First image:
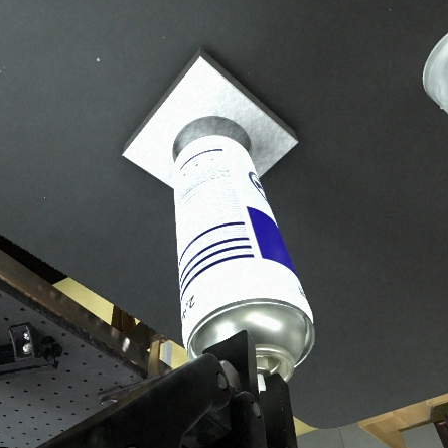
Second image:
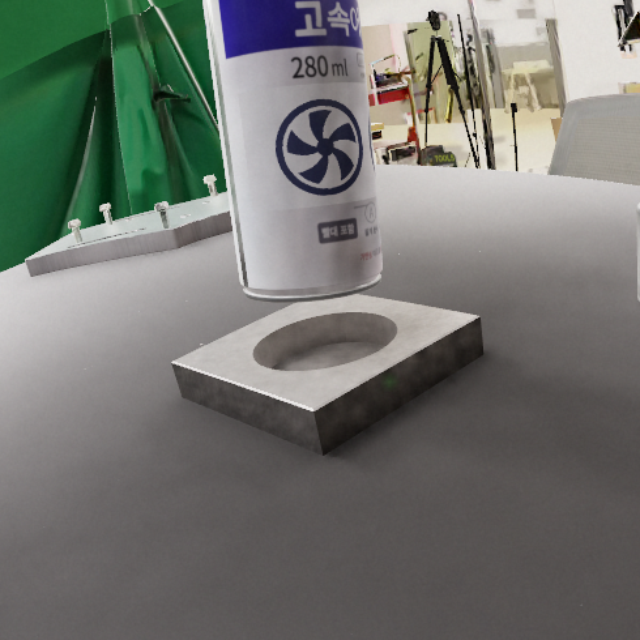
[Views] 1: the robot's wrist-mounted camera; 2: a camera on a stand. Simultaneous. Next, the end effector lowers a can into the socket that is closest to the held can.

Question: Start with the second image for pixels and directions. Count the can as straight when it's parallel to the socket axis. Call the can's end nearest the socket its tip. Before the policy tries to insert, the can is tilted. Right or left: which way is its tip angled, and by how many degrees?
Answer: Left, 5 degrees

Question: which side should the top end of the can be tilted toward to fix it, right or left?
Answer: left

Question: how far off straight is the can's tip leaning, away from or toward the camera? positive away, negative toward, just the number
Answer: -4°

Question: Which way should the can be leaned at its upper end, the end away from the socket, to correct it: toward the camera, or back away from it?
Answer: Toward the camera
